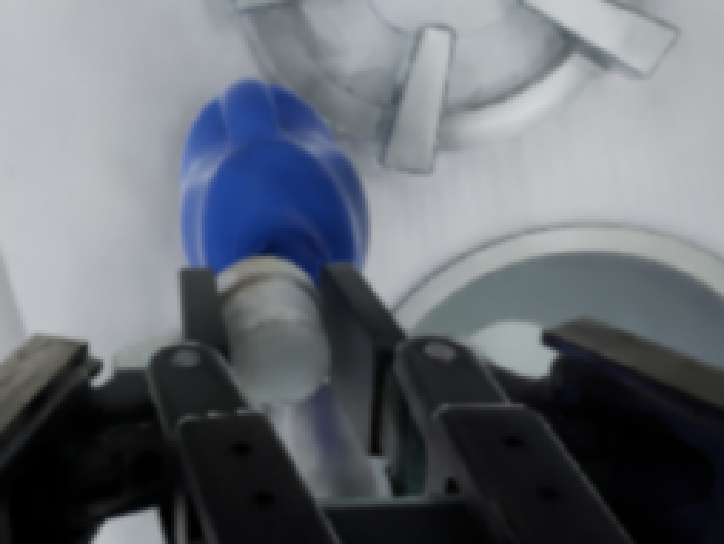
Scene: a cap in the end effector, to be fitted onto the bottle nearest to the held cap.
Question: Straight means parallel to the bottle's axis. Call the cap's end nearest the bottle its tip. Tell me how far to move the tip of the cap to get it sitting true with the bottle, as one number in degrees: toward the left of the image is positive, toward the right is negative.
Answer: -4°
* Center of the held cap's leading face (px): (260, 309)
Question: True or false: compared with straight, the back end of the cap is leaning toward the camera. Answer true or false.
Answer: false
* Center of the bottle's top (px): (286, 273)
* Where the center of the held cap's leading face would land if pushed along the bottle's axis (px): (256, 282)
